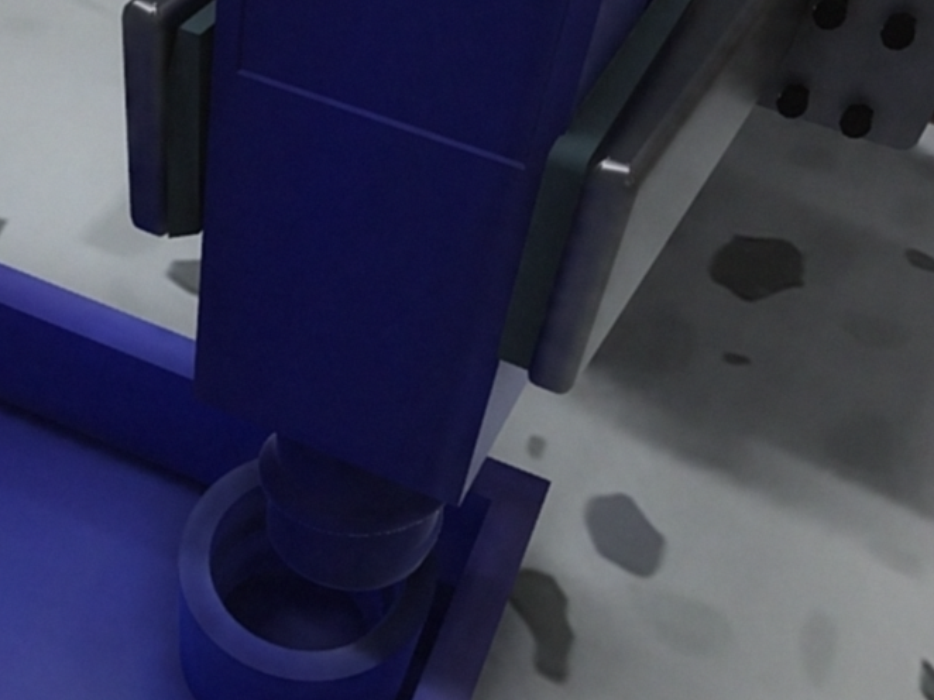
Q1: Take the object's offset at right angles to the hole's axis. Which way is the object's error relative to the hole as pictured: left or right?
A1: Right
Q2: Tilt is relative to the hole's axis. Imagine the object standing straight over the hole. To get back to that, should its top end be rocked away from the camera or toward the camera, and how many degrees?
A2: Toward the camera, 13 degrees.
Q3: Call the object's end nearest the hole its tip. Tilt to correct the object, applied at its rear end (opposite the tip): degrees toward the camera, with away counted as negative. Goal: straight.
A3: 13°
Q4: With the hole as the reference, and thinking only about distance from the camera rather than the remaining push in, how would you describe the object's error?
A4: Further from the camera than the target
